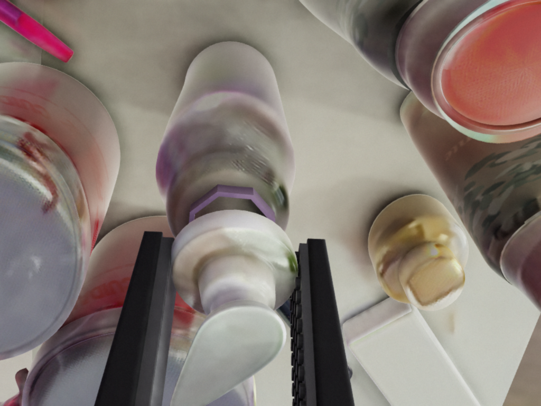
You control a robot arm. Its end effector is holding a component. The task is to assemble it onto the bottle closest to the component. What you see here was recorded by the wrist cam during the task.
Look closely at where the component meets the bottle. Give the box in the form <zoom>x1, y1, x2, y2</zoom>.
<zoom>70, 50, 380, 360</zoom>
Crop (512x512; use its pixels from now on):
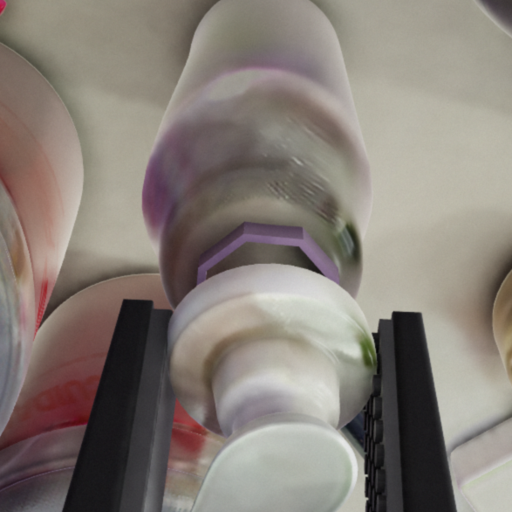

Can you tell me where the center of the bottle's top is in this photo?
(265, 299)

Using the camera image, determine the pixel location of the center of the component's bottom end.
(268, 341)

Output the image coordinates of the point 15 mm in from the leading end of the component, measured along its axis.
(270, 412)

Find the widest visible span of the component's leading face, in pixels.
204

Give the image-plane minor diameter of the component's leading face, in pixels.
151

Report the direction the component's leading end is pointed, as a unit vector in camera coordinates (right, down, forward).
[-0.06, -0.60, 0.80]

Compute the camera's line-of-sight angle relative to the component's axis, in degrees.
42

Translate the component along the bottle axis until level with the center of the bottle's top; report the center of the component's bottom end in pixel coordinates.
(267, 272)

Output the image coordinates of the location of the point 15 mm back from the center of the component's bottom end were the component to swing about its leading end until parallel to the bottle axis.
(269, 396)

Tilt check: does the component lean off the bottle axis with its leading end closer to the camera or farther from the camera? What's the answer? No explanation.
Closer

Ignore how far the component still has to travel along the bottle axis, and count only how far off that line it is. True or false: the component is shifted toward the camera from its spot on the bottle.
True

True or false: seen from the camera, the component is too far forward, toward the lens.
True
